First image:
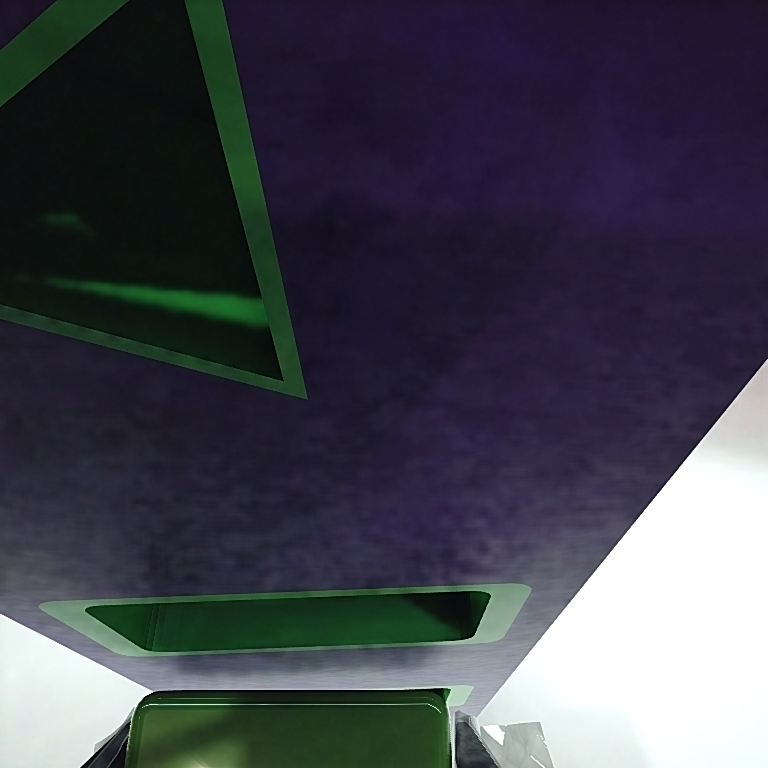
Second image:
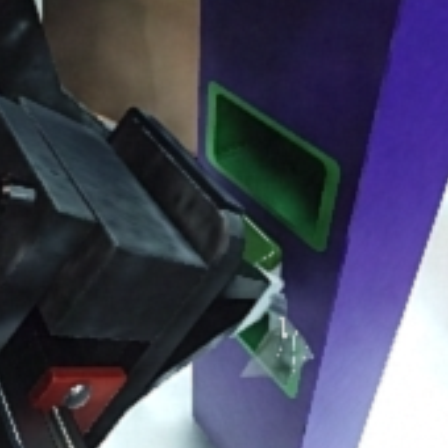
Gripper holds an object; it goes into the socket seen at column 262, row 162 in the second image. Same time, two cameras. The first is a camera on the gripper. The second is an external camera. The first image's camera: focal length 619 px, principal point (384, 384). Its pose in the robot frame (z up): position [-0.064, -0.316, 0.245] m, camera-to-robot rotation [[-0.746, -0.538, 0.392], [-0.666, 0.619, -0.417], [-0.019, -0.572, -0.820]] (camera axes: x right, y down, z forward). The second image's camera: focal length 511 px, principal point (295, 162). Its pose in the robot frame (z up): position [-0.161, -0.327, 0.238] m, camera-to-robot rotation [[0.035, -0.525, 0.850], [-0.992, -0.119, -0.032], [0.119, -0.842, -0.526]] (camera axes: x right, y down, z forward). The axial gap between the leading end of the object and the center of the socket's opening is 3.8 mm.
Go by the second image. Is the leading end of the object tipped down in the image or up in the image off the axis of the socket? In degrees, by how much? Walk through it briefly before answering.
Leading end at (239, 227)
10 mm back along its center line: (210, 242)
If it were straight, that would be at (211, 239)
The difference has a component of 3.0 px down in the image
At about 3.48 px/mm, that's 3.0 / 3.48 = 0.9 mm
Its back end leans asin(0.9 / 10) = 5° that way, so its leading end points up in the image
So: Up, 5°
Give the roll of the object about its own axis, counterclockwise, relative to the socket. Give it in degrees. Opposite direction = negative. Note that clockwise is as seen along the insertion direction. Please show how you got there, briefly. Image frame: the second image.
Across its leading end, its midline runs from (201, 187) to (284, 273)
Matched to the socket, that would run from (202, 190) to (284, 270)
So it's rolled about 3° clockwise
So: -3
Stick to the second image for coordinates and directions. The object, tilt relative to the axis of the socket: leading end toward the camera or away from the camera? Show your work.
If it were straight, the object would be seen about 61° from end-on
It's seen about 69° from end-on
Its back end leans 69 - 61 = 8° away from the camera, so its leading end points toward the camera
So: Toward
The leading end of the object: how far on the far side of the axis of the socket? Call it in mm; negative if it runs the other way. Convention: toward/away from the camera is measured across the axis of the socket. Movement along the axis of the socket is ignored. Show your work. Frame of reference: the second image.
The second image: leading end at (239, 227), socket at (262, 162)
The first image: leading end at (299, 690), socket at (299, 625)
Let g be the gap along the axis, d the offset away from the second image's camera, and s the offset downward in the second image
s ≈ 14.9 mm
In the second image it looks 12.9 mm out along the axis: 0.83 g + 0.56 d - 0.04 s = 12.9
In the first image it looks 0.4 mm across the axis (right is positive): -0.62 d + 0.78 s = 0.4
Solving: g = 4.0 mm, d = 18.1 mm
So: 18.1
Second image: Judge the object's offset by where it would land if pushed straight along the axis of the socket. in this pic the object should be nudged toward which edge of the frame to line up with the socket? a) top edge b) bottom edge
a
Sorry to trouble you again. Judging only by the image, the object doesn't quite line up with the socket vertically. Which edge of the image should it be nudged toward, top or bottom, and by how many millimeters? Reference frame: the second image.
Top, 14.9 mm
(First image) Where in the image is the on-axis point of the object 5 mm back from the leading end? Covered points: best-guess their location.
(297, 727)
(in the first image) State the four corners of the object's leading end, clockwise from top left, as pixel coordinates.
(135, 690), (176, 689), (430, 689), (447, 690)
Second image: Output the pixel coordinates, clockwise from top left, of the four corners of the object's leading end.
(198, 162), (285, 248), (283, 296), (204, 210)
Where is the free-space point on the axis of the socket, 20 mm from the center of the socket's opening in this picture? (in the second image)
(200, 183)
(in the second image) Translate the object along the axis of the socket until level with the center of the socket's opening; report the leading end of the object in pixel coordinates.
(249, 222)
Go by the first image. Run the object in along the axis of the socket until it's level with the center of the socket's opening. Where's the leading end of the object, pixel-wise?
(300, 663)
